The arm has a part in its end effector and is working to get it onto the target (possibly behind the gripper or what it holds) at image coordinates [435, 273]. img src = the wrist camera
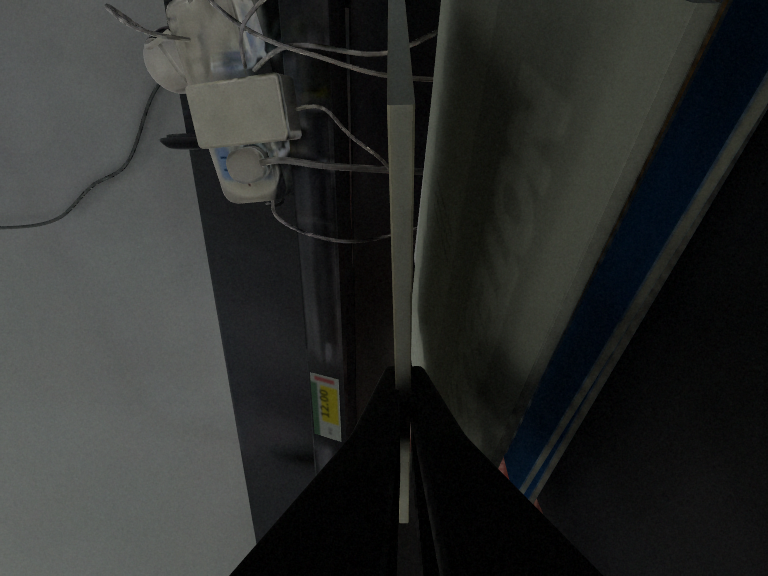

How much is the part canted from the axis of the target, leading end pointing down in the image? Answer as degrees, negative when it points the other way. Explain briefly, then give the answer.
Leading end at (405, 275)
10 mm back along its center line: (375, 275)
If it were straight, that would be at (375, 275)
The difference has a component of 0.5 px down in the image
At about 3.07 px/mm, that's 0.5 / 3.07 = 0.2 mm
Its tail end leans asin(0.2 / 10) = 1° that way, so its leading end points up in the image
So: -1
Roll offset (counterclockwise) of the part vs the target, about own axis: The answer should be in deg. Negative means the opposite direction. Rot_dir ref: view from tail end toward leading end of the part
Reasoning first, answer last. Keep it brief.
Across its leading end, its midline runs from (405, 396) to (406, 10)
Matched to the target, that would run from (405, 398) to (406, 9)
So it's rolled about 1° clockwise
So: -1
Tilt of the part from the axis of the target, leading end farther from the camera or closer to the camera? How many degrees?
Closer, 4°
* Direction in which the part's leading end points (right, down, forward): [1.00, -0.01, -0.04]
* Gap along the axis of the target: 13.7 mm
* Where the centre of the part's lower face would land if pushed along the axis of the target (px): (447, 275)
